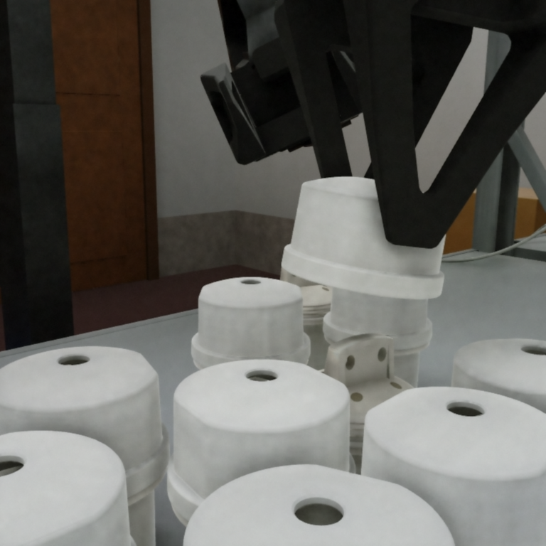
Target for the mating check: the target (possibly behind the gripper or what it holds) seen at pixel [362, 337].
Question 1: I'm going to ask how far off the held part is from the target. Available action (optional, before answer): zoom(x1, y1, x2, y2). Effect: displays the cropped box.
zoom(210, 140, 490, 420)
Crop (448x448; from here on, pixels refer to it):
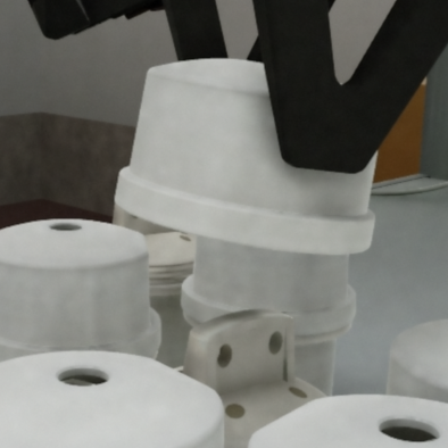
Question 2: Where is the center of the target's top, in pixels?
(243, 315)
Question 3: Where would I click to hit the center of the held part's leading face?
(240, 221)
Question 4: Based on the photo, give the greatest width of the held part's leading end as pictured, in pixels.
259 px
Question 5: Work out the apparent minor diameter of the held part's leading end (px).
42 px
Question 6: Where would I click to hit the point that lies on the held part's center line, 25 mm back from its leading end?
(263, 96)
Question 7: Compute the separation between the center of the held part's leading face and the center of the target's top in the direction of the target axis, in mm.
20.3 mm
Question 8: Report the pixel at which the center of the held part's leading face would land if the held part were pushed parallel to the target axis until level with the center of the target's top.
(236, 318)
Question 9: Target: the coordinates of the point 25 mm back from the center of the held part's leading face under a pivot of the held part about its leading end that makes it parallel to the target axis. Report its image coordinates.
(245, 95)
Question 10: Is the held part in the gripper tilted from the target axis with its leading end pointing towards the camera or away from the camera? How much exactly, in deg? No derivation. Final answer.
Towards, 4°
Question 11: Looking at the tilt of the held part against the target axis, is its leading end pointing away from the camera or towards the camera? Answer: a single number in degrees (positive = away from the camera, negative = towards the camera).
-4
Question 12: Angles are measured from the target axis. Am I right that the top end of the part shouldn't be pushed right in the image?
Yes
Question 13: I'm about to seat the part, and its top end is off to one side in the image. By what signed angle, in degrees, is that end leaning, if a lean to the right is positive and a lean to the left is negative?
8°
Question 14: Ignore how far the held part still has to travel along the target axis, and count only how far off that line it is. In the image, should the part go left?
No
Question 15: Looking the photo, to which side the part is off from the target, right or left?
Left
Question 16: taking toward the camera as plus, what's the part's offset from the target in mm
+2.7 mm
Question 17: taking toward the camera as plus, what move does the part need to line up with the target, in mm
-2.7 mm
